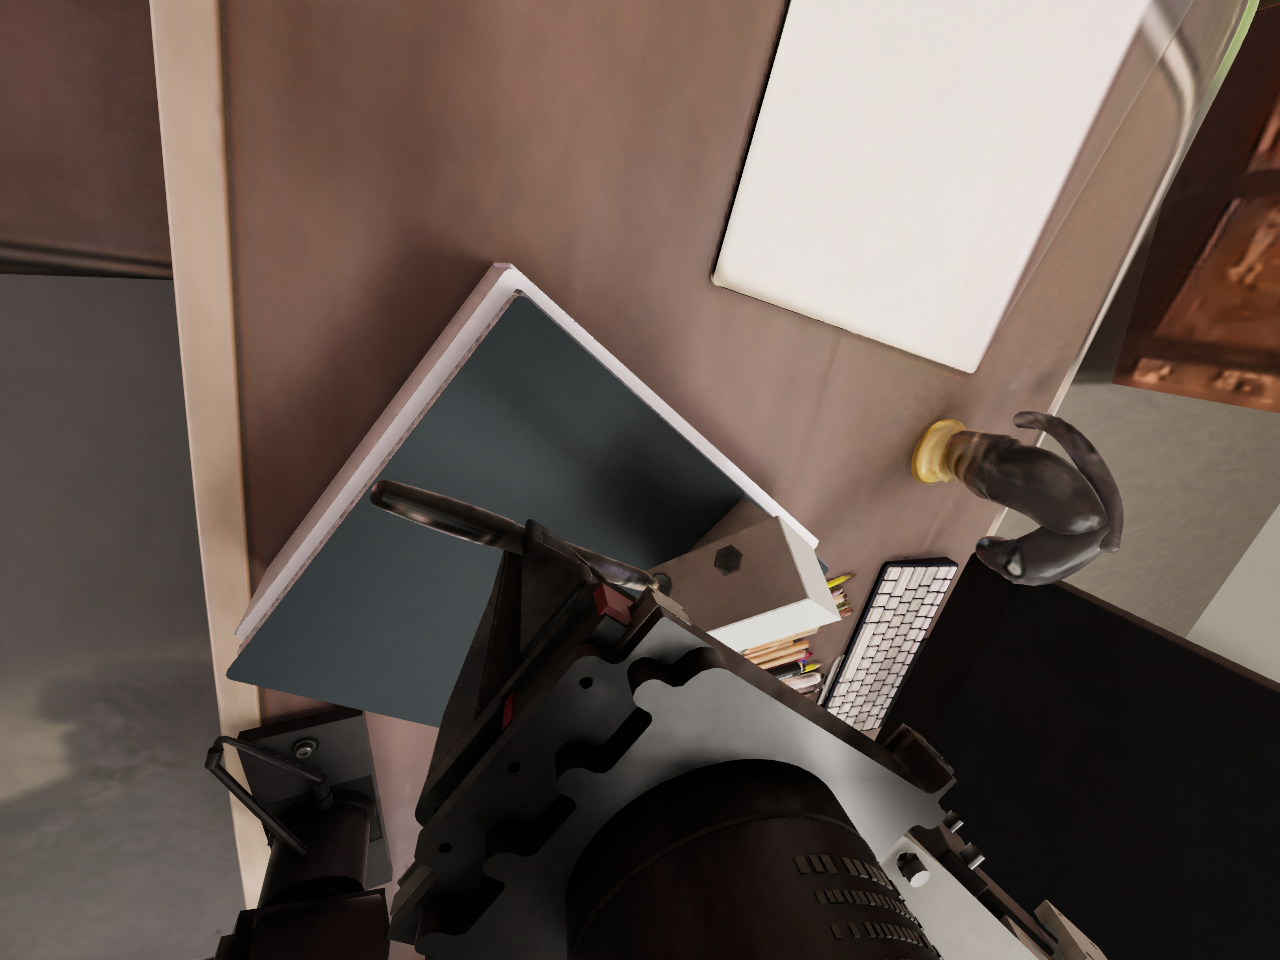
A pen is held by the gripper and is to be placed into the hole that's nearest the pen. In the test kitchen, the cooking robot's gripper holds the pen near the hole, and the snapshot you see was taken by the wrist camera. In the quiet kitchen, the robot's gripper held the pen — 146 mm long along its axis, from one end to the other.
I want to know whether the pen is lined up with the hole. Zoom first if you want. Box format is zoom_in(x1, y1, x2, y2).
zoom_in(600, 550, 700, 650)
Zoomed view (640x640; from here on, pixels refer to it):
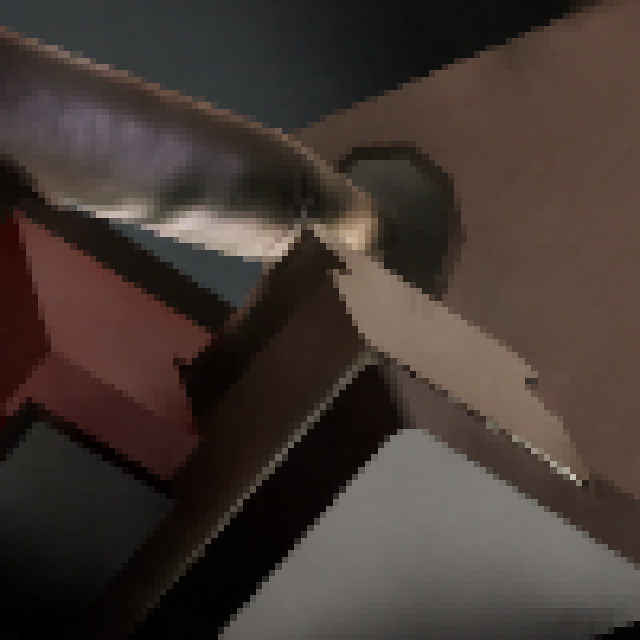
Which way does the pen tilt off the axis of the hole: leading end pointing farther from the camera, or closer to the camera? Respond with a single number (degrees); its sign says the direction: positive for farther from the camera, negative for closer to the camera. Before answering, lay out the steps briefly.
If it were straight, the pen would be seen about 34° from end-on
It's seen about 33° from end-on
Its tail end leans 34 - 33 = 1° closer to the camera, so its leading end points farther from the camera
Final answer: 1
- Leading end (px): [376, 233]
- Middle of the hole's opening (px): [375, 241]
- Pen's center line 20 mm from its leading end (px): [236, 185]
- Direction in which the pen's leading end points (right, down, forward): [0.55, 0.35, 0.76]
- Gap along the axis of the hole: 2.8 mm
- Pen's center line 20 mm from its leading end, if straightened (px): [235, 178]
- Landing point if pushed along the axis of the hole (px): [395, 240]
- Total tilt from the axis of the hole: 2°
